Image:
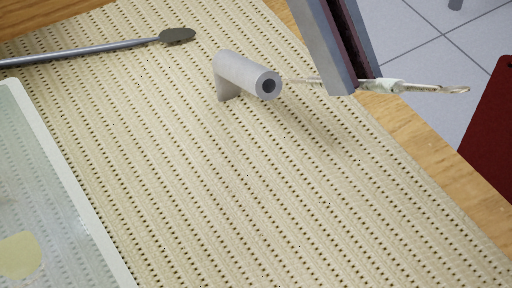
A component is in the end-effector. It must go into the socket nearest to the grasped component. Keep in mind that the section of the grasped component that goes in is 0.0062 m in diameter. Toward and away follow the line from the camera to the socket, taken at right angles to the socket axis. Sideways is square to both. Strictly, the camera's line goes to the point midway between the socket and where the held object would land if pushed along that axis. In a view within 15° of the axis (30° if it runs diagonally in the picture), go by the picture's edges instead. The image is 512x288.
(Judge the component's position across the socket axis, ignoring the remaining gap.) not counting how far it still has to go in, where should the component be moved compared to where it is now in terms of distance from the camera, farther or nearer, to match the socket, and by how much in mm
farther, 5.9 mm

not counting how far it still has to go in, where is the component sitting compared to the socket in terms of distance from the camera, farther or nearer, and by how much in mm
nearer, 5.9 mm

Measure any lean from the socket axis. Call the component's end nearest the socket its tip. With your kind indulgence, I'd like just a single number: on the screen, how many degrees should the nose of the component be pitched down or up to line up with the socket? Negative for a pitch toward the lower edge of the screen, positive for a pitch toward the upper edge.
+8°

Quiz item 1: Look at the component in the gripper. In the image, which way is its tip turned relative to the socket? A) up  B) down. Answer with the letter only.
B

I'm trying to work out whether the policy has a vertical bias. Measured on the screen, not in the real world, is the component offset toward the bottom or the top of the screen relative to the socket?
Top

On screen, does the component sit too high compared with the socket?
Yes

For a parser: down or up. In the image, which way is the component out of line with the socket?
up

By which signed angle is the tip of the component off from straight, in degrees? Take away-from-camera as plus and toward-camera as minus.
+9°

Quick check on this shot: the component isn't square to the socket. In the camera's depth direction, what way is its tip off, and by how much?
Away from the camera, 9°

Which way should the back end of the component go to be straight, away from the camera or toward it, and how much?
Away from the camera, 9 degrees.
